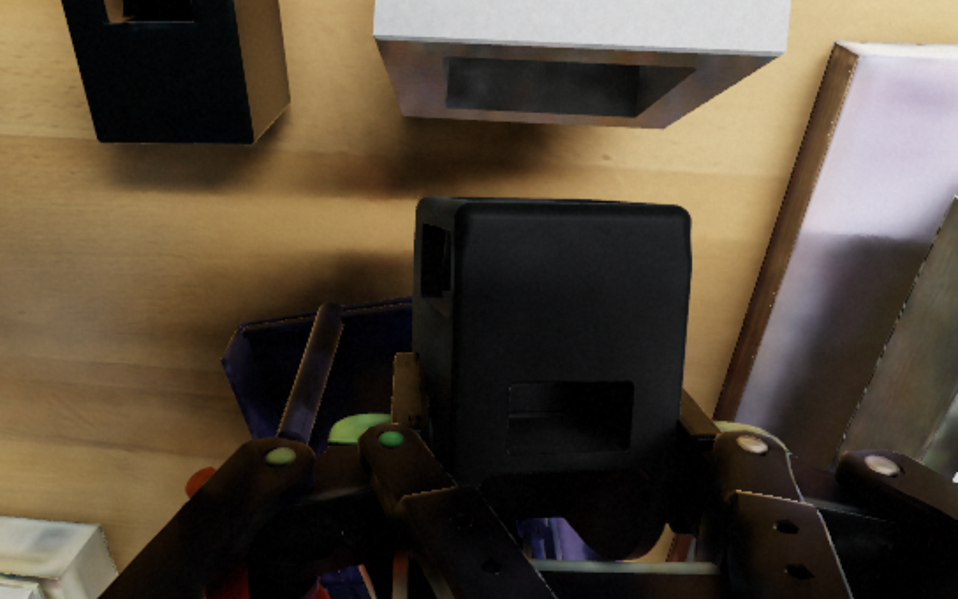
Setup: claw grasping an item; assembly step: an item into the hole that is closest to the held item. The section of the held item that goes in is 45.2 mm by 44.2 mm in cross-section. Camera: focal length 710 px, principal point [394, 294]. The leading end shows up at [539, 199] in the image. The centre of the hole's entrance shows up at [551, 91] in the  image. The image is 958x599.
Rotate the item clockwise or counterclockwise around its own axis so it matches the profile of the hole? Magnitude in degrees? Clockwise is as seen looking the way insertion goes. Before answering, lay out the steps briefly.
Across its leading end, its midline runs from [435, 198] to [638, 201]
Matched to the hole, that would run from [433, 197] to [647, 202]
So it's rolled about 13° clockwise
So: Counterclockwise, 13°

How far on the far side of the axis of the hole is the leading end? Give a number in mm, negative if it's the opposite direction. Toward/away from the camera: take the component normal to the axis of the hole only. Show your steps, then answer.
Leading end at [539, 199], hole at [551, 91]
Gap along the axis ≈ 24.0 mm
Pushed straight in, it lands at [548, 83]
Its miss has a component of 8.1 px closer to the camera
Scale that way ≈ 1.17 px/mm
Offset = 8.1 / 1.17 = 6.9 mm
So: -6.9

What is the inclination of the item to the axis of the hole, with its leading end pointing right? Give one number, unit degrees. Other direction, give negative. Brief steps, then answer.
Leading end at [539, 199]
50 mm back along its center line: [527, 430]
If it were straight, that would be at [520, 437]
The difference has a component of 6.1 px right
At about 4.74 px/mm, that's 6.1 / 4.74 = 1.3 mm
Its rear end leans asin(1.3 / 50) = 1° that way, so its leading end points left
So: -1

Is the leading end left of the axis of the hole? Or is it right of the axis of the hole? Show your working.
Leading end at [539, 199], hole at [551, 91]
Gap along the axis ≈ 24.0 mm
Pushed straight in, it lands at [548, 83]
Its miss has a component of 4.0 px left
Scale that way ≈ 4.84 px/mm
Offset = 4.0 / 4.84 = 0.8 mm
So: Left

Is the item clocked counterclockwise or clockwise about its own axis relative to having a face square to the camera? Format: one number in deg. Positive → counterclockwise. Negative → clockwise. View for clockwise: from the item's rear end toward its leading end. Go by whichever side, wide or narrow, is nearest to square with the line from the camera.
-20

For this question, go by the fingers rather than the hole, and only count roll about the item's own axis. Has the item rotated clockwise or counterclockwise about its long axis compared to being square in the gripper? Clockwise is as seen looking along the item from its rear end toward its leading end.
Clockwise

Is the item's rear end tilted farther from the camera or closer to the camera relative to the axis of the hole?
Farther
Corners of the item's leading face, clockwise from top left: [417, 195], [595, 198], [696, 205], [461, 201]
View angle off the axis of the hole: 77°
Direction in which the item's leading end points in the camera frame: [0.02, -0.99, -0.16]
